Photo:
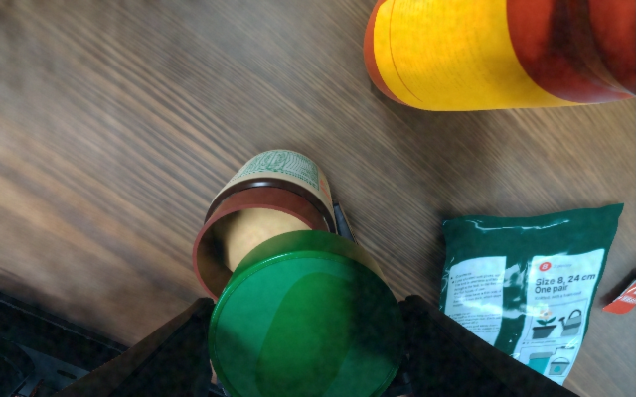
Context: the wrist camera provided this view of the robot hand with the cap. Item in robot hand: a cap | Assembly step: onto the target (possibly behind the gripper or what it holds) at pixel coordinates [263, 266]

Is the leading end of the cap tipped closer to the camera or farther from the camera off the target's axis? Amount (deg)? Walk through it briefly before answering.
If it were straight, the cap would be seen about 46° from end-on
It's seen about 33° from end-on
Its tail end leans 46 - 33 = 13° closer to the camera, so its leading end points farther from the camera
=> Farther, 13 degrees
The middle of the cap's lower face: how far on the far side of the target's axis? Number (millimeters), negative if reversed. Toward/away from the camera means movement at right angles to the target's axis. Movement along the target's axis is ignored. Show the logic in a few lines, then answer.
Leading end at [308, 308], target at [263, 266]
Gap along the axis ≈ 10.5 mm
Pushed straight on, it lands at [308, 289]
Its miss has a component of 17.8 px farther from the camera
Scale that way ≈ 1.81 px/mm
Offset = 17.8 / 1.81 = 9.8 mm
=> 9.8
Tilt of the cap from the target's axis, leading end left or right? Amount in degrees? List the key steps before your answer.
Leading end at [308, 308]
20 mm back along its center line: [307, 343]
If it were straight, that would be at [307, 354]
The difference has a component of 1.3 px left
At about 2.95 px/mm, that's 1.3 / 2.95 = 0.4 mm
Its tail end leans asin(0.4 / 20) = 1° that way, so its leading end points right
=> Right, 1 degree
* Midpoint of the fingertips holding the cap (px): [308, 311]
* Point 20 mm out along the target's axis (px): [253, 302]
